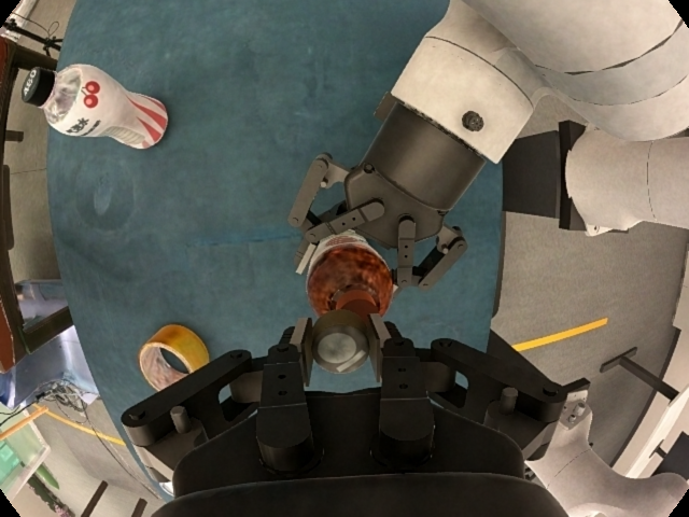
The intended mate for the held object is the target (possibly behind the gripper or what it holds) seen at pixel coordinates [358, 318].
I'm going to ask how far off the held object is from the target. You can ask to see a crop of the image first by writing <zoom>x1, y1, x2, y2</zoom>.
<zoom>280, 260, 430, 410</zoom>
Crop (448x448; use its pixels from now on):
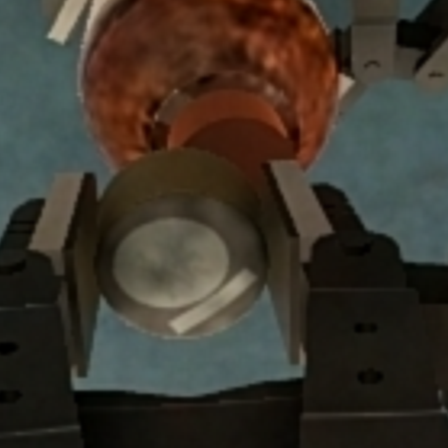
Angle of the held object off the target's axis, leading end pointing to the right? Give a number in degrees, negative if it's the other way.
2
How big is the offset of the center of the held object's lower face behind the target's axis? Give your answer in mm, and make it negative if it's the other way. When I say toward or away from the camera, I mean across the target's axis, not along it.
2.2
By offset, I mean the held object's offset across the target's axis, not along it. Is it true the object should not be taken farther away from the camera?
Yes
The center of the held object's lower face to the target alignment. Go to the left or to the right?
right
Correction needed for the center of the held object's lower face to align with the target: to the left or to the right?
right
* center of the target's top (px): (235,176)
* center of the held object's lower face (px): (179,223)
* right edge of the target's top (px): (298,162)
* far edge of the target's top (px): (246,231)
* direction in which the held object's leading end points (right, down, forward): [-0.05, -0.21, 0.98]
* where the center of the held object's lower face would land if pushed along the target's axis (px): (176,199)
